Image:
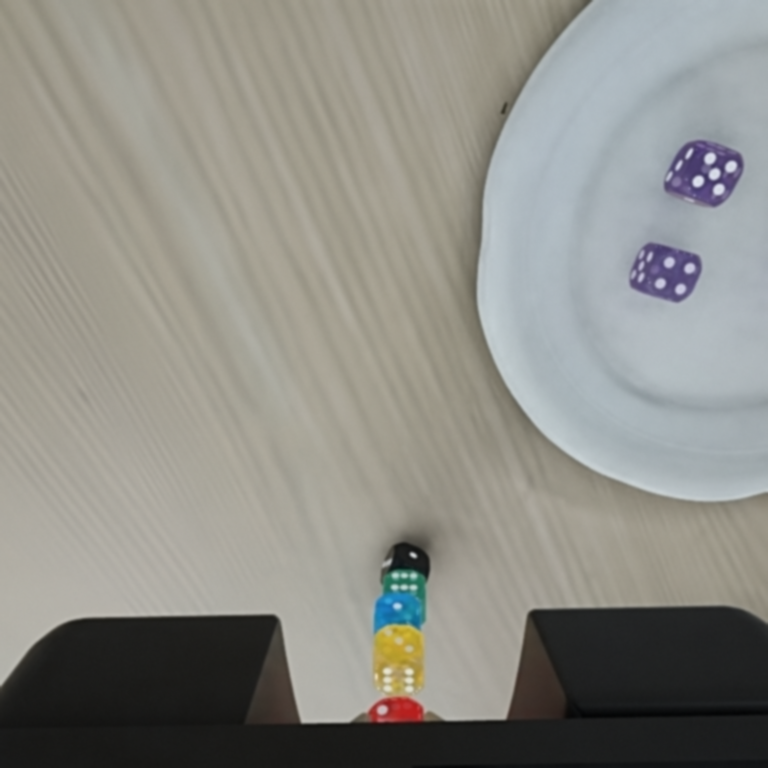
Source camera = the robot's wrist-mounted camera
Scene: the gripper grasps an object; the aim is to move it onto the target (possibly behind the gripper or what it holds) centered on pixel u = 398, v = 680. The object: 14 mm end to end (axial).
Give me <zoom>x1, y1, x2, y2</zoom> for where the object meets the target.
<zoom>350, 648, 470, 768</zoom>
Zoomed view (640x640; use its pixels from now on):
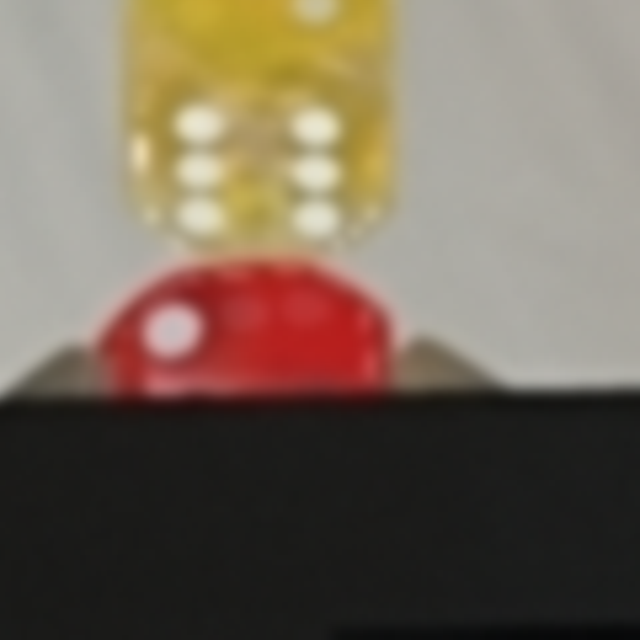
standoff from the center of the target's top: 10.2 mm
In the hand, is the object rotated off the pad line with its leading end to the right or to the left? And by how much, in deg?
Can't tell exactly from this view: somewhere between 26.0° left and 9.0° right. A closer look or another angle would help.
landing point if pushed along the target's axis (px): x=255, y=182
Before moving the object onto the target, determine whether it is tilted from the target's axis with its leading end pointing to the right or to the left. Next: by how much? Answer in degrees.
2.7° left
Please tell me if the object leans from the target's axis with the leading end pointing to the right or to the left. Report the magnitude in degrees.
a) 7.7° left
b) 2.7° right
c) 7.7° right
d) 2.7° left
d
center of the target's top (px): x=258, y=172
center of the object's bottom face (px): x=251, y=356
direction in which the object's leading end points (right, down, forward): [0.00, -0.36, 0.93]
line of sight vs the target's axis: 46.1°
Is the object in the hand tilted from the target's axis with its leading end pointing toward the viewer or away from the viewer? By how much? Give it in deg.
2.1° toward
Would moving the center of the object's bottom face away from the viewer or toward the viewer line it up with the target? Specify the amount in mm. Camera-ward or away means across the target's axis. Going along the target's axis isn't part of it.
0.7 mm toward
